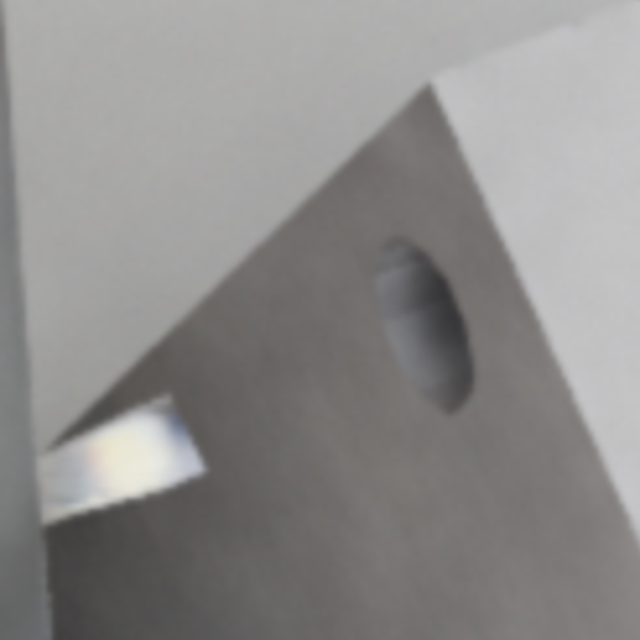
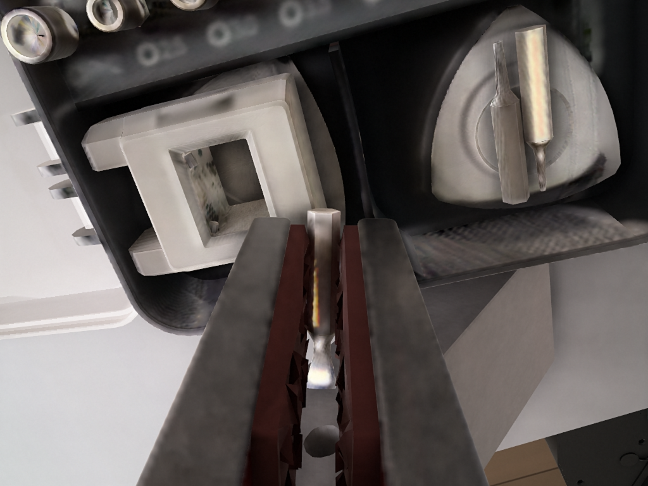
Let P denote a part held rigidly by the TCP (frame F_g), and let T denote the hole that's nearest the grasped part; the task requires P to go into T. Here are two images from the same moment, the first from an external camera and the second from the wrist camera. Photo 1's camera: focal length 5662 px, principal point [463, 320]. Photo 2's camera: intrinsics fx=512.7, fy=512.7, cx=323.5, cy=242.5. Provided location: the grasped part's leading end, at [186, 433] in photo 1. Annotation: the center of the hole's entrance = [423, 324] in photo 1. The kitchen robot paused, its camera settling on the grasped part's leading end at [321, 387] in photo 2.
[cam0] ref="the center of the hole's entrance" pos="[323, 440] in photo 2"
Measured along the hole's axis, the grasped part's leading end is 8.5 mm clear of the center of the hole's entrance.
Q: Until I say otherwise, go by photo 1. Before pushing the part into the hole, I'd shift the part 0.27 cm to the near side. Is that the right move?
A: No. Swing the part's rear end 18.7° to the near side, pivoting on its leading end. Then make that move, and guide it straight in.
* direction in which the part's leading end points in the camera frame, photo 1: [0.93, -0.36, 0.11]
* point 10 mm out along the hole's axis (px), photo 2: [307, 392]
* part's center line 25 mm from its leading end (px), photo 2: [324, 226]
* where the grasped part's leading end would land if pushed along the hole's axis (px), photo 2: [334, 428]
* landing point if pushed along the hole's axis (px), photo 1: [398, 350]

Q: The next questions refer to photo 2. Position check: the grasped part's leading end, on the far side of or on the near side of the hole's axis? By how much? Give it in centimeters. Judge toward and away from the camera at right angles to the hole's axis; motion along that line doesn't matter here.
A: far side, 0.17 cm

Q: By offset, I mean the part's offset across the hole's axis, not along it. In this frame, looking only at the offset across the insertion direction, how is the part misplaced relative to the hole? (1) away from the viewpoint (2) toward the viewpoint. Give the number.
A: 1
